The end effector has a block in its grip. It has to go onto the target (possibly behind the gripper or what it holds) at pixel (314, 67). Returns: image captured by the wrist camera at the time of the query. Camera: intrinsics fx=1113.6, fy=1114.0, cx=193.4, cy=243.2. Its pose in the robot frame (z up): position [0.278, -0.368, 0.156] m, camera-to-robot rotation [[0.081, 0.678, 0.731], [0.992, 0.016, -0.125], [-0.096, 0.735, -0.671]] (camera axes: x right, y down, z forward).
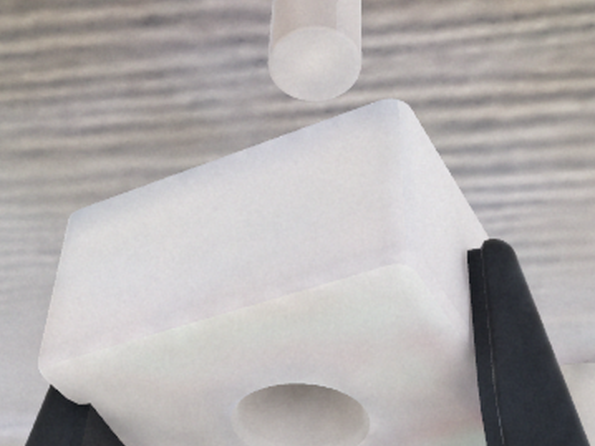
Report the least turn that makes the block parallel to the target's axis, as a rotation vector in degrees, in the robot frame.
[1, -1, 0]
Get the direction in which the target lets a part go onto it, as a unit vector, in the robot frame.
[0.00, 0.00, -1.00]
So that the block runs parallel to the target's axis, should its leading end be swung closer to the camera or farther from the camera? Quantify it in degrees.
1 deg farther
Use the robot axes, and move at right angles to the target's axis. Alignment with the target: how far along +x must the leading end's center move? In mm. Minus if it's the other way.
-5.3
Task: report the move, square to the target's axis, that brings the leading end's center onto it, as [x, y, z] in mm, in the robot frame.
[-5.3, 0.5, 0.0]
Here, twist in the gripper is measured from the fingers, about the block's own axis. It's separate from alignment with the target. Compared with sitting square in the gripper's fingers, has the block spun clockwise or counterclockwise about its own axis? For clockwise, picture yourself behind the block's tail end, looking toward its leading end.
Counterclockwise
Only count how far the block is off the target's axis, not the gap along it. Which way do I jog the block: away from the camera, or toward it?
toward
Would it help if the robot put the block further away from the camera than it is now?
No
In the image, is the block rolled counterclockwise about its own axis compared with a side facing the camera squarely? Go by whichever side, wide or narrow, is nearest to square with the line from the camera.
Yes
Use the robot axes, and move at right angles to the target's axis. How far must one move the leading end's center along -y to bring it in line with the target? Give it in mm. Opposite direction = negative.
-0.5
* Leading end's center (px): [303, 265]
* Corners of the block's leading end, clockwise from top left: [61, 214], [402, 86], [535, 314], [233, 394]
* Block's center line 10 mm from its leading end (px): [301, 362]
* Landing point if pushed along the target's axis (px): [309, 111]
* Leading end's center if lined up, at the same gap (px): [309, 222]
